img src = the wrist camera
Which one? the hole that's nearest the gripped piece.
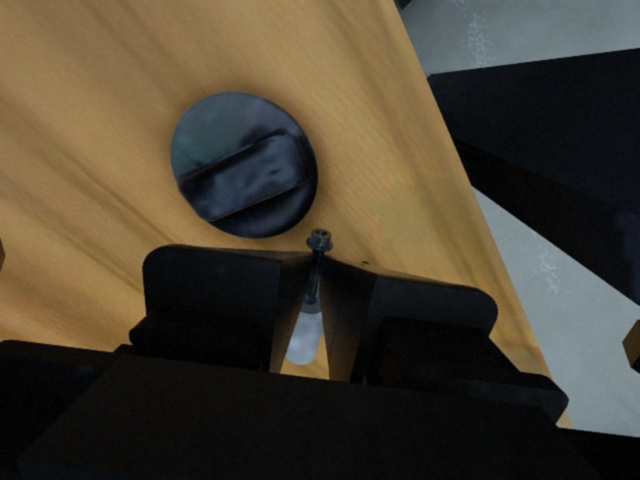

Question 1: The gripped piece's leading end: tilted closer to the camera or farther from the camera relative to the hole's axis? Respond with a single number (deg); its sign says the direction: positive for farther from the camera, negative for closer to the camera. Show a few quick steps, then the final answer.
If it were straight, the gripped piece would be seen about 46° from end-on
It's seen about 50° from end-on
Its back end leans 50 - 46 = 4° farther from the camera, so its leading end points closer to the camera
Final answer: -4
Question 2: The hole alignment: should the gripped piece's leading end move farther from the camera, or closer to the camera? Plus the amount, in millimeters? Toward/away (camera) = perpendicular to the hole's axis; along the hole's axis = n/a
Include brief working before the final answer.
Leading end at (311,293), hole at (309,299)
Gap along the axis ≈ 2.7 mm
Pushed straight in, it lands at (310,296)
Its miss has a component of 2.5 px farther from the camera
Scale that way ≈ 1.36 px/mm
Offset = 2.5 / 1.36 = 1.8 mm
Final answer: closer, 1.8 mm
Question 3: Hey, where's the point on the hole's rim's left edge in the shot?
(302,297)
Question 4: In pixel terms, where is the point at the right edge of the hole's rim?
(317,300)
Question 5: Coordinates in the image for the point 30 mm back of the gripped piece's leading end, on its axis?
(319,244)
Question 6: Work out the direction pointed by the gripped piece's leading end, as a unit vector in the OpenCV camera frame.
[-0.15, 0.87, 0.47]
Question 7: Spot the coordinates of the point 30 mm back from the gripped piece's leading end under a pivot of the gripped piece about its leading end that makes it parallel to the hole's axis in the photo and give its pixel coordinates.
(319,246)
